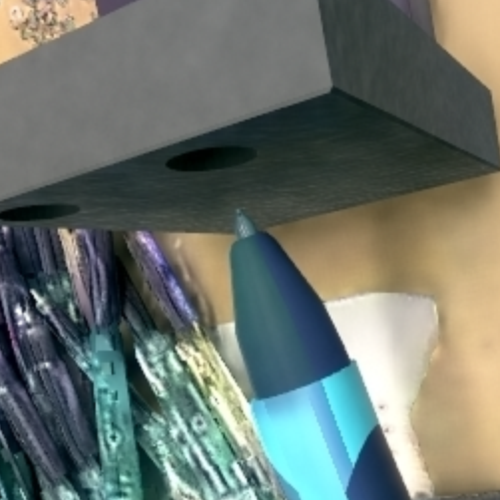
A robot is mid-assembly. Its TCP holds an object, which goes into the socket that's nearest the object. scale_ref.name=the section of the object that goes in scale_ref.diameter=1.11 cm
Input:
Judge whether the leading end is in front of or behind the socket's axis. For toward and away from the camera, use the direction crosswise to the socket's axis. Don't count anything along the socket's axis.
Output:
Behind
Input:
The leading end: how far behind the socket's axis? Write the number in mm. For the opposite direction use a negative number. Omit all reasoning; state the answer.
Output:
+6.7
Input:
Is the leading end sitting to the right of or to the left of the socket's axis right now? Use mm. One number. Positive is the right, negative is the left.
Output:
+2.6
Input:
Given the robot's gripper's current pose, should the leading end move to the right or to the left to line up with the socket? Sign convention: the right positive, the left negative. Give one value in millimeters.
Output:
-2.6
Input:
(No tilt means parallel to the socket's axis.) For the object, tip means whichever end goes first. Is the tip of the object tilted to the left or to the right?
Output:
The tip is tilted to the left.
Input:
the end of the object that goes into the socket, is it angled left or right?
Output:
left
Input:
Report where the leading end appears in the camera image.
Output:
(238,209)
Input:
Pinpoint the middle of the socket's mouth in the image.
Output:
(212,159)
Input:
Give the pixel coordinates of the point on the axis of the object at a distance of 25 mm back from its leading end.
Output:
(288,346)
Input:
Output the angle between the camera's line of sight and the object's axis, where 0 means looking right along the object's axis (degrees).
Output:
81
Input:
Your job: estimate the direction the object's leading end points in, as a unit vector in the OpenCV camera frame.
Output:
[-0.33, -0.94, -0.11]
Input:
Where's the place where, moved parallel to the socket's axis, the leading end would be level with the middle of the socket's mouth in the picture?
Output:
(230,166)
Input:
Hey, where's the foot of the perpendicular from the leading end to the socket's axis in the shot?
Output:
(221,205)
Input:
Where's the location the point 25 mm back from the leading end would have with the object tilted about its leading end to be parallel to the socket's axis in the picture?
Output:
(264,353)
